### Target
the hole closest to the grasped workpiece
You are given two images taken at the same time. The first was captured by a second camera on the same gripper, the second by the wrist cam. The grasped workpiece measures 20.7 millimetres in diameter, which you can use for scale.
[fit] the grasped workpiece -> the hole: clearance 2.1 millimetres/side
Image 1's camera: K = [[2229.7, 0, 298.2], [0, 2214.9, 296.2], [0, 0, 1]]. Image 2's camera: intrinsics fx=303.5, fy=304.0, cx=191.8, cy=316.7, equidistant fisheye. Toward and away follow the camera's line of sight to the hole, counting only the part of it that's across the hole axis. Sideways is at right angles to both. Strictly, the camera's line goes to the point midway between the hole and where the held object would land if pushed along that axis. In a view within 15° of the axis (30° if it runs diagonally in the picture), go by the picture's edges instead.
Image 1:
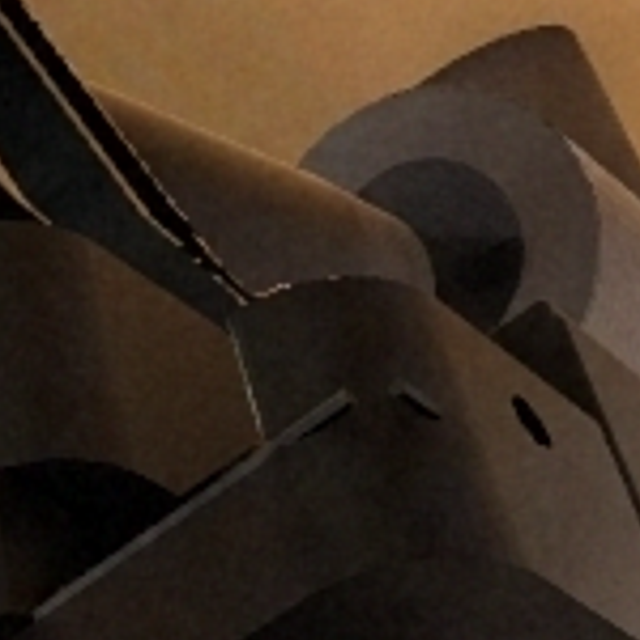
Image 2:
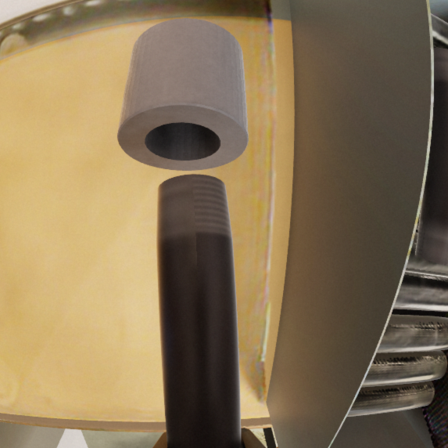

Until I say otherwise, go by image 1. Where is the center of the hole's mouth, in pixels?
x=421, y=261

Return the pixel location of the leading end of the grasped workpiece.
x=352, y=296

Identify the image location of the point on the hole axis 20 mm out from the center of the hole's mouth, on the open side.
x=350, y=218

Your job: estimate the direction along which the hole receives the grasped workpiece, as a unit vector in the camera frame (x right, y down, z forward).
[0.43, 0.22, 0.87]

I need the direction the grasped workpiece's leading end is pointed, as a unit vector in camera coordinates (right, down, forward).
[0.48, 0.15, 0.86]

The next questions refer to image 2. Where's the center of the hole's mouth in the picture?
x=182, y=143

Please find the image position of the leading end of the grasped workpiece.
x=191, y=189

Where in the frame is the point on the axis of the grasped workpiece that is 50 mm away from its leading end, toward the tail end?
x=200, y=368

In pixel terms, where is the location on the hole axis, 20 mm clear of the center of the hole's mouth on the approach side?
x=180, y=197

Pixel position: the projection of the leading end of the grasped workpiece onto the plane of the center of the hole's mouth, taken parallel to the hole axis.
x=193, y=130

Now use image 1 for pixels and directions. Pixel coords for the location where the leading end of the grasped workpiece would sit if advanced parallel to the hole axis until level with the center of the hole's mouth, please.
x=427, y=336

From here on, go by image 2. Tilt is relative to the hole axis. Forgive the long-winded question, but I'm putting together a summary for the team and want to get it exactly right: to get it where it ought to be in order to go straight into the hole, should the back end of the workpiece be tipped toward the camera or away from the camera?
Away

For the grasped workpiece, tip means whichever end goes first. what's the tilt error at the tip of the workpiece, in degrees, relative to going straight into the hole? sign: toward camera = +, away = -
-2°

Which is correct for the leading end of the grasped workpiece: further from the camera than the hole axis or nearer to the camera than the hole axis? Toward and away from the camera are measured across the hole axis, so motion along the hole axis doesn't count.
nearer

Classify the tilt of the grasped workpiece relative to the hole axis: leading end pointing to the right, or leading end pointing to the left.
left
